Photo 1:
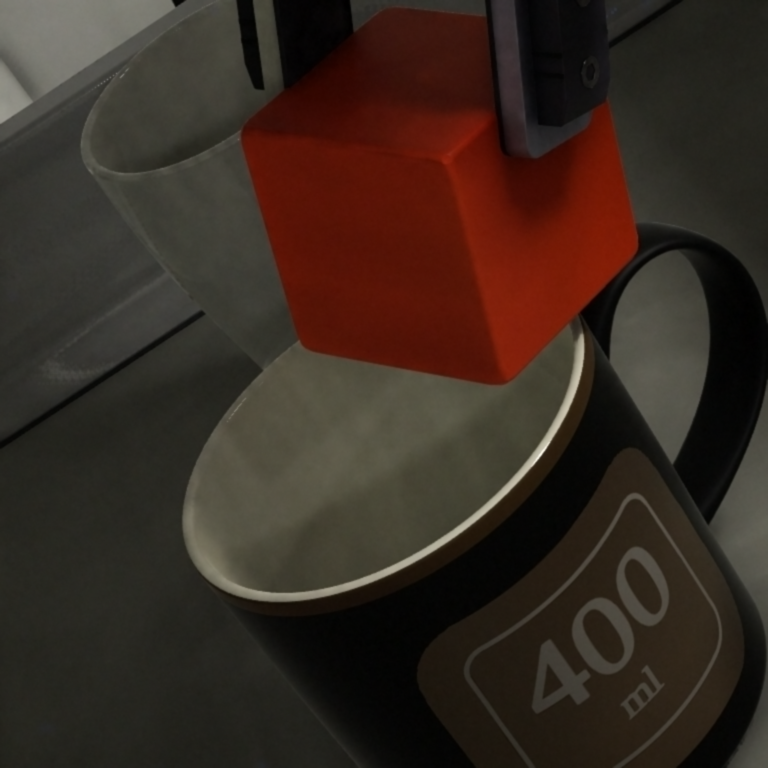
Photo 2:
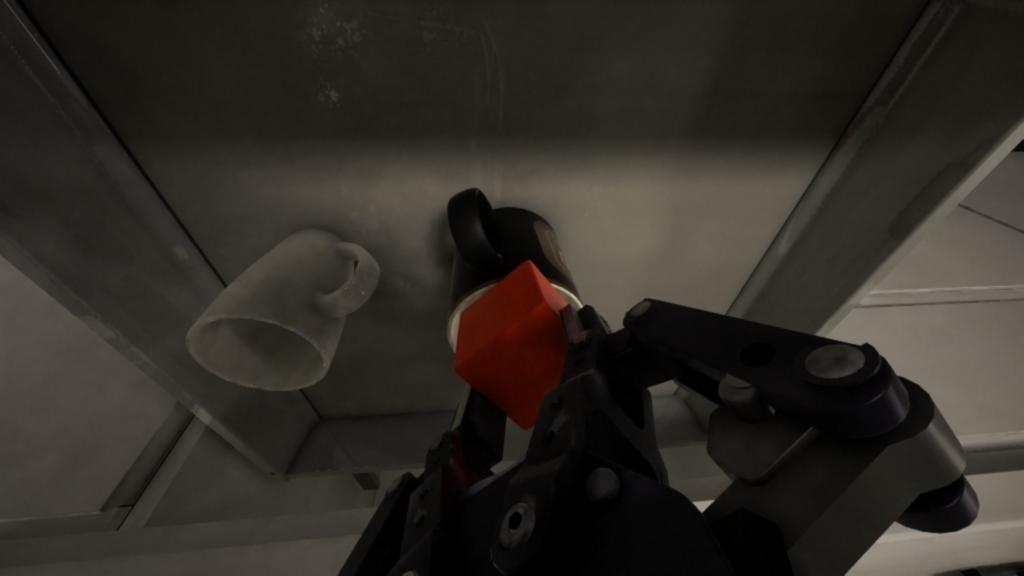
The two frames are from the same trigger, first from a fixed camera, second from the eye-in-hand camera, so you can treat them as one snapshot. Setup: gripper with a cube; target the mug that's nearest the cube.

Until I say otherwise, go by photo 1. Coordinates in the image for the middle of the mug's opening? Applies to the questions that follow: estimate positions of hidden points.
(377, 427)

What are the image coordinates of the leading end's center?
(471, 301)

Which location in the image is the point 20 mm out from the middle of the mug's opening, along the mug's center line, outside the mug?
(328, 355)

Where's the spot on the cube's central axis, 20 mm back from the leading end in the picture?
(449, 213)

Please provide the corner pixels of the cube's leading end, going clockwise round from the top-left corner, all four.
(299, 351), (441, 219), (643, 251), (505, 392)

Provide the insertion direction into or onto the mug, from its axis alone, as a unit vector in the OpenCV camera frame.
[0.48, 0.70, 0.54]

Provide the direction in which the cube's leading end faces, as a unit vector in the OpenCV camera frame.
[0.22, 0.82, 0.52]

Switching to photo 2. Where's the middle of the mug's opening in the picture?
(517, 333)

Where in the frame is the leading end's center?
(521, 316)

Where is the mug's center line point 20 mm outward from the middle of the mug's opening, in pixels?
(520, 358)

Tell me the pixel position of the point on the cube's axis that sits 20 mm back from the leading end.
(526, 335)

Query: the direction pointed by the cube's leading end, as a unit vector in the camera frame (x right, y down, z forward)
[-0.09, -0.42, 0.90]

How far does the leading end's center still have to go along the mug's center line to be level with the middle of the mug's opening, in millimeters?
13 mm

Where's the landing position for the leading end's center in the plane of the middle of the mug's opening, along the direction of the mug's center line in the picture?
(519, 300)

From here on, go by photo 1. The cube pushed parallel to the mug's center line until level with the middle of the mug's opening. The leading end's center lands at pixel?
(501, 347)

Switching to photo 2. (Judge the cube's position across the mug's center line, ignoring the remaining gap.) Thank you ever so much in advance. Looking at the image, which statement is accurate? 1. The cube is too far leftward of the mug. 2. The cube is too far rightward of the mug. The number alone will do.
2

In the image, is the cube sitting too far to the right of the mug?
Yes

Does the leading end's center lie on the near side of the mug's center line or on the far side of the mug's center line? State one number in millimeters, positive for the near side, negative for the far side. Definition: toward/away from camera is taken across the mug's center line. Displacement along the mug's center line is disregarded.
29

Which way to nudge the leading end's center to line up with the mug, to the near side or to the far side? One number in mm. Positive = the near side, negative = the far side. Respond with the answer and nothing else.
-29

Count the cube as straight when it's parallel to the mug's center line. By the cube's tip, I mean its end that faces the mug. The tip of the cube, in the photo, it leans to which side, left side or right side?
left

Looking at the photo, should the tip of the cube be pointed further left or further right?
It should be pointed further right.

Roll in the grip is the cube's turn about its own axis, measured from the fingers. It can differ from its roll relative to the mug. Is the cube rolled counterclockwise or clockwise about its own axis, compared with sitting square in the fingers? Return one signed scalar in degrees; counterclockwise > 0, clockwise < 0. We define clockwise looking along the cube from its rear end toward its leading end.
-1

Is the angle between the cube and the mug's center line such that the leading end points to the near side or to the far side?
far side

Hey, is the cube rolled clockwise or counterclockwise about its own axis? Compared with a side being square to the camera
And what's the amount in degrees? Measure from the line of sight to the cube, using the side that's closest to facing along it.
27° counterclockwise

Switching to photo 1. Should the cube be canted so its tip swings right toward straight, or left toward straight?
Right

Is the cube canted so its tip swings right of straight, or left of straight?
Left
